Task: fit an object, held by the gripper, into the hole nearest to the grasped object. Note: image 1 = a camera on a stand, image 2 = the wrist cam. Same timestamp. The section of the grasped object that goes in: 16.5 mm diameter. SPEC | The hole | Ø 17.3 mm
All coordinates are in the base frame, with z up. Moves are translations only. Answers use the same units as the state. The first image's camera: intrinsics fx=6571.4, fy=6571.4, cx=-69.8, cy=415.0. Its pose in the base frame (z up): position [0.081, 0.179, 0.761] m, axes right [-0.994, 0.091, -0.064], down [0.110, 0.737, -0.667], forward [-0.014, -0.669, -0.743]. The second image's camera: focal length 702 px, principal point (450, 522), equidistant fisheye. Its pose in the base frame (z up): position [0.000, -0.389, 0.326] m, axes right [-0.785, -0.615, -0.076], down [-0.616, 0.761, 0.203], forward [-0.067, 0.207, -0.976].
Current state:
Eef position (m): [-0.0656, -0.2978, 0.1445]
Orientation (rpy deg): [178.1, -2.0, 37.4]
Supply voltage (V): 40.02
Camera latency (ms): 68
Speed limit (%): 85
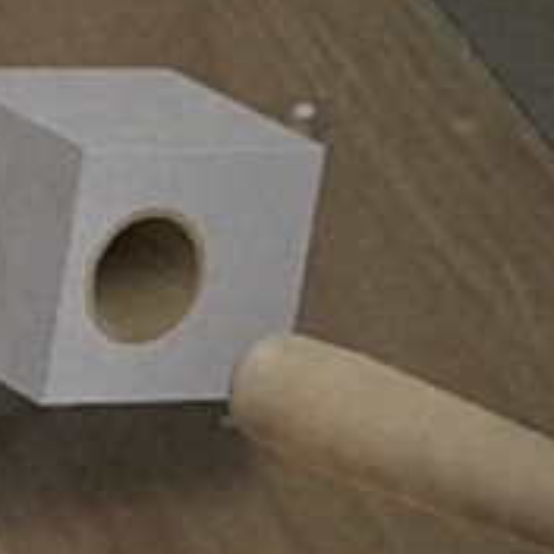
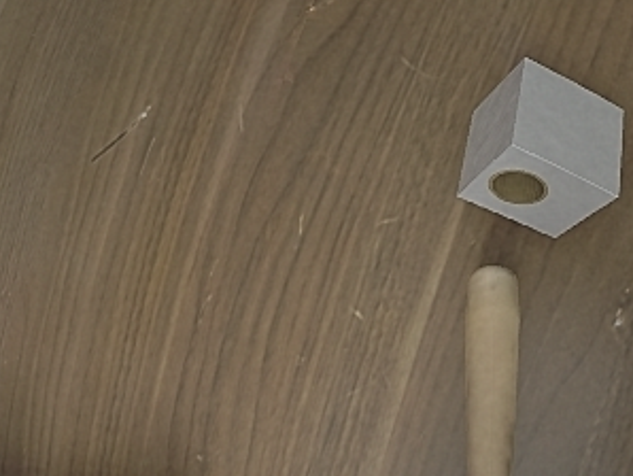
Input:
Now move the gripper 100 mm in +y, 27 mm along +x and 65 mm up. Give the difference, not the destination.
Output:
[0.0270, 0.1000, 0.0650]
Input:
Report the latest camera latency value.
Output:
68 ms
